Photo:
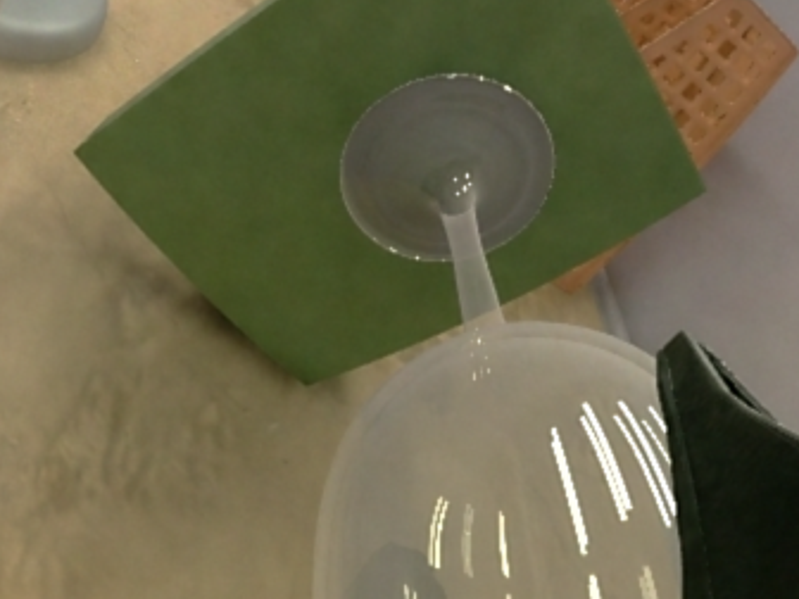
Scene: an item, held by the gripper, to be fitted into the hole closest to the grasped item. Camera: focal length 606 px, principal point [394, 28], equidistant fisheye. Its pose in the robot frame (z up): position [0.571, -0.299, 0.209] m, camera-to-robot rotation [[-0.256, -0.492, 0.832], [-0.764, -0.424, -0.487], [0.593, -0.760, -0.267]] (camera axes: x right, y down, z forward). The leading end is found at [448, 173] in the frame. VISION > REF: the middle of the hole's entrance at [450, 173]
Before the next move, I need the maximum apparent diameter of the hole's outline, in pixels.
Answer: 211 px
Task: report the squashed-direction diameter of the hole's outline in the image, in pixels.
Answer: 179 px
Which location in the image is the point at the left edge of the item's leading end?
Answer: [341, 185]
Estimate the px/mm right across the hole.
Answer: 3.0
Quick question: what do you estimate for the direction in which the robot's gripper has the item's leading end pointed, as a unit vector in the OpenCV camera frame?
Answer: [-0.04, -0.29, 0.96]
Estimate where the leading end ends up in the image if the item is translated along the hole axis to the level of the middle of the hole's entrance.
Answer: [447, 163]
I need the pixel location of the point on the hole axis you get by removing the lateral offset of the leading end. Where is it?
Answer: [451, 183]
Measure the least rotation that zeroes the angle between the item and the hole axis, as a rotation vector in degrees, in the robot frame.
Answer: [-1, -3, -3]
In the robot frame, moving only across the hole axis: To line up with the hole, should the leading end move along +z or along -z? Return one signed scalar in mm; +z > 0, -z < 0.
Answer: -2.3
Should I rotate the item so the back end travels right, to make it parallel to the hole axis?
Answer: no
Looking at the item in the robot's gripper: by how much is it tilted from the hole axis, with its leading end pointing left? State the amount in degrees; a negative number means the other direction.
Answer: 4.5
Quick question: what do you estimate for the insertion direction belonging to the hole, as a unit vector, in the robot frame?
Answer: [0.93, -0.36, 0.00]
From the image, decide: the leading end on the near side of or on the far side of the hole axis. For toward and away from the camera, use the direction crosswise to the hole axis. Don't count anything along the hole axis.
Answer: near side
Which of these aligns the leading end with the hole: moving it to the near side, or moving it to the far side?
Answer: far side
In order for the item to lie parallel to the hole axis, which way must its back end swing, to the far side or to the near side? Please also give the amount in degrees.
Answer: far side, 0.8 degrees
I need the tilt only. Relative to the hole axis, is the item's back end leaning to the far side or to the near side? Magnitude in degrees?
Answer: near side, 0.8 degrees
